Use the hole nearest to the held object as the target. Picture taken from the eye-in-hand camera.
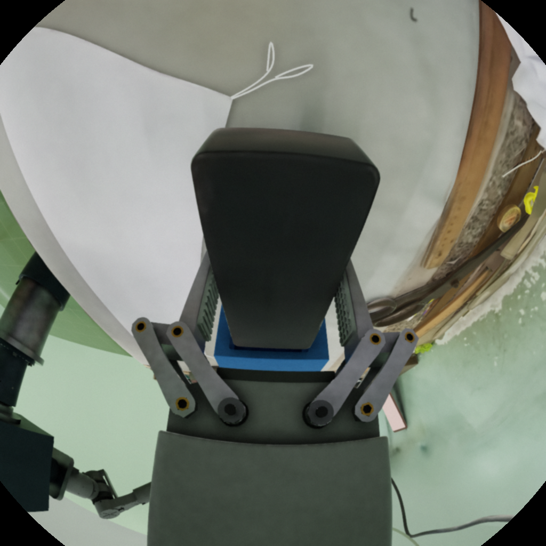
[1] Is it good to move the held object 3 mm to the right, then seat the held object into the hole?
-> Not yet. That move goes the wrong way. Move the held object 3 mm to the left. Then push it straight in.
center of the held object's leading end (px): [272, 333]
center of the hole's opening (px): [269, 334]
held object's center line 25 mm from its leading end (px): [273, 322]
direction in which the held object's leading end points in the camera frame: [-0.04, 0.62, 0.78]
